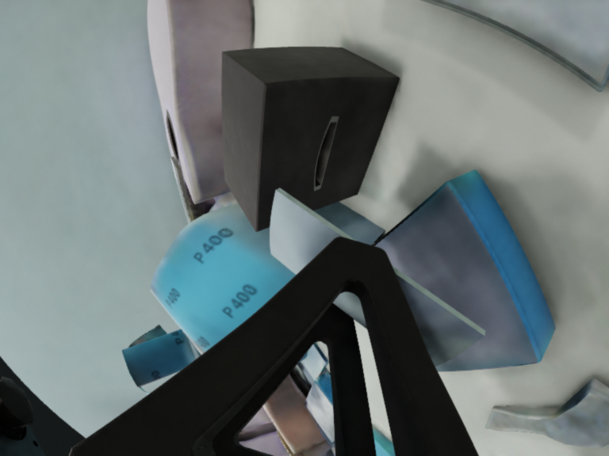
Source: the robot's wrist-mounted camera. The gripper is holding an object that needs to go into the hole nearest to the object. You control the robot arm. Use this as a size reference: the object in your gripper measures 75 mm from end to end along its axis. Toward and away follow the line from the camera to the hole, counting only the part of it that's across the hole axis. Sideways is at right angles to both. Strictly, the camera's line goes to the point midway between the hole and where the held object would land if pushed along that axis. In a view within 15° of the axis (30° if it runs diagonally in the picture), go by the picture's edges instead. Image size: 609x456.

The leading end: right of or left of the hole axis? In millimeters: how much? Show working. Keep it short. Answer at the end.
Leading end at (273, 225), hole at (323, 157)
Gap along the axis ≈ 22.1 mm
Pushed straight in, it lands at (247, 187)
Its miss has a component of 77.8 px left
Scale that way ≈ 2.37 px/mm
Offset = 77.8 / 2.37 = 32.8 mm
Answer: 32.8 mm left
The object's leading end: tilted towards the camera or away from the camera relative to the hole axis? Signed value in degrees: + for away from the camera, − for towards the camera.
-9
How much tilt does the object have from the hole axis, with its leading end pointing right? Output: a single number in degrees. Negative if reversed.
-15
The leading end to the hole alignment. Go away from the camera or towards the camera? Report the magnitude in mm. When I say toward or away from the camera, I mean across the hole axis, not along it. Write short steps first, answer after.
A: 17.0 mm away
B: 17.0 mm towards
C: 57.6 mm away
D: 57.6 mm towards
Leading end at (273, 225), hole at (323, 157)
Gap along the axis ≈ 22.1 mm
Pushed straight in, it lands at (247, 187)
Its miss has a component of 25.6 px towards the camera
Scale that way ≈ 1.51 px/mm
Offset = 25.6 / 1.51 = 17.0 mm
Answer: A
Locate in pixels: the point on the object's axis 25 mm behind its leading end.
(328, 267)
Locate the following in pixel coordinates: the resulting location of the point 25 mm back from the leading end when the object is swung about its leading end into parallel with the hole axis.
(311, 280)
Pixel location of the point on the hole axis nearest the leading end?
(354, 188)
